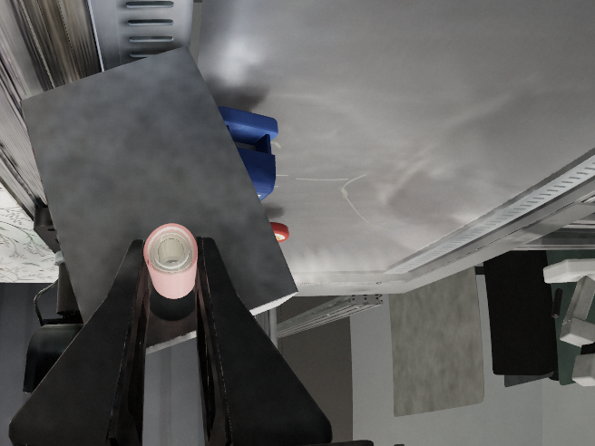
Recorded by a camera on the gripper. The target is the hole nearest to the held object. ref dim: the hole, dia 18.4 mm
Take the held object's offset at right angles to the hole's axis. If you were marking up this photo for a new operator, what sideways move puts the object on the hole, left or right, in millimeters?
Left, 1 mm
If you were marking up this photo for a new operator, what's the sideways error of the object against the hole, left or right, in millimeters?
Right, 1 mm
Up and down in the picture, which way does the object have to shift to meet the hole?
Down
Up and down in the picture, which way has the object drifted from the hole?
Up
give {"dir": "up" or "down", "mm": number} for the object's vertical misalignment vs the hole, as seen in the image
{"dir": "up", "mm": 6}
